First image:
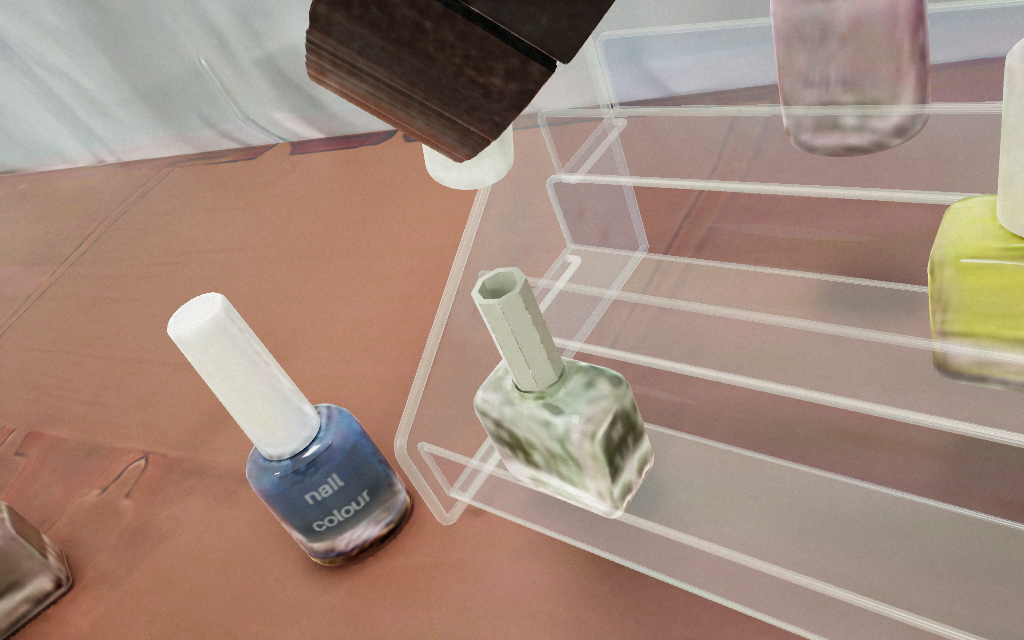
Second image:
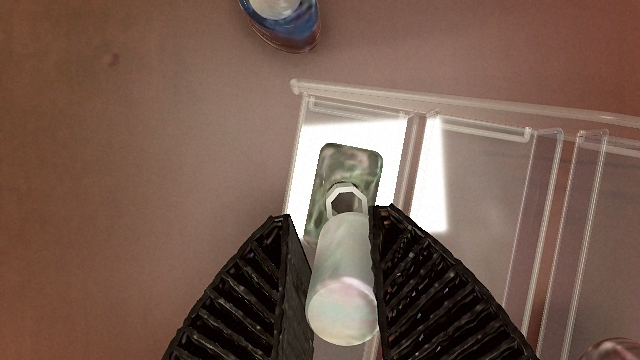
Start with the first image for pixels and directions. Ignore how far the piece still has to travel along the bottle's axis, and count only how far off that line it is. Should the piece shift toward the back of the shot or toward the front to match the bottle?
Toward the back
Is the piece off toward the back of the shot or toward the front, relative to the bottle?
Toward the front
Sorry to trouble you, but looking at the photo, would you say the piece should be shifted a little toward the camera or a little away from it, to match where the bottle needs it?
away
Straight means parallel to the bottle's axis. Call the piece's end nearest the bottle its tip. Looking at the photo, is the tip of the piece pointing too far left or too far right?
It's pointing too far left.
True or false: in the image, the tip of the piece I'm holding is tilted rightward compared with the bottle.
False
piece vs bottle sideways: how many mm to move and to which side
4.9 mm, left
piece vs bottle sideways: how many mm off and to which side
4.9 mm, right
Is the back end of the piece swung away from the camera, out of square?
No
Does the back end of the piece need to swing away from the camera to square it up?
Yes
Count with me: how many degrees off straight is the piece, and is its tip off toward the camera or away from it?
18 degrees, away from the camera.
